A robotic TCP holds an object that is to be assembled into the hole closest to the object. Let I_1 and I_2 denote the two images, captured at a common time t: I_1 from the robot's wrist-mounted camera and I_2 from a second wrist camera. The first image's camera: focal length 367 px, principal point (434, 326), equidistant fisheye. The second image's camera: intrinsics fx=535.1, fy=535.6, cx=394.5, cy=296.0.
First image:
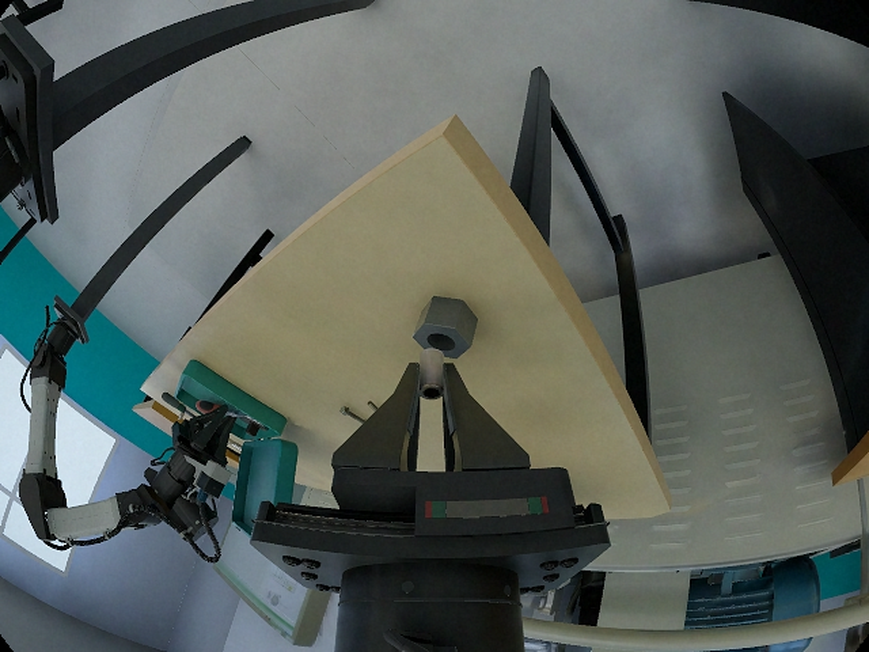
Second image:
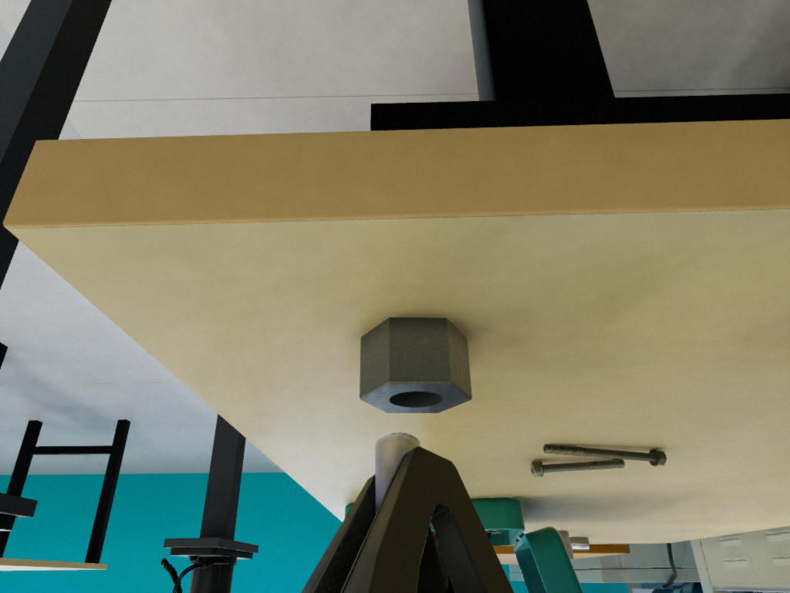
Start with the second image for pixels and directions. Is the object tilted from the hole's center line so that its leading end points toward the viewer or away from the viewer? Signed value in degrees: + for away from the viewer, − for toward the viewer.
+17.2
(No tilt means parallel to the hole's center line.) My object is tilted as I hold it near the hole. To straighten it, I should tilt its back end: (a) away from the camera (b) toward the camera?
a
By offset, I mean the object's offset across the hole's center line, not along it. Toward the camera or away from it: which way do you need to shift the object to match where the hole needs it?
Away
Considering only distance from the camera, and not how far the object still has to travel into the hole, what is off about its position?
It is too close to the camera
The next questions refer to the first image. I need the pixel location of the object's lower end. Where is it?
(431, 355)
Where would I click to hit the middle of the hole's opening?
(441, 342)
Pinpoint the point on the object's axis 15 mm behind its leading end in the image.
(431, 379)
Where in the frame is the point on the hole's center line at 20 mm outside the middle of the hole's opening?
(431, 374)
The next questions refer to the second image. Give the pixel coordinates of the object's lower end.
(397, 443)
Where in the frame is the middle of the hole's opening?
(416, 399)
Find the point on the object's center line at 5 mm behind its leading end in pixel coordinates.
(398, 460)
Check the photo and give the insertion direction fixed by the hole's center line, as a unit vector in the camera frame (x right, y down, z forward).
[-0.01, -0.88, 0.47]
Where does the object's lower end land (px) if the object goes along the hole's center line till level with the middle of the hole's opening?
(396, 397)
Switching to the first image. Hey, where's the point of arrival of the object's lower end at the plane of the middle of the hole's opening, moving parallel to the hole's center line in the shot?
(437, 335)
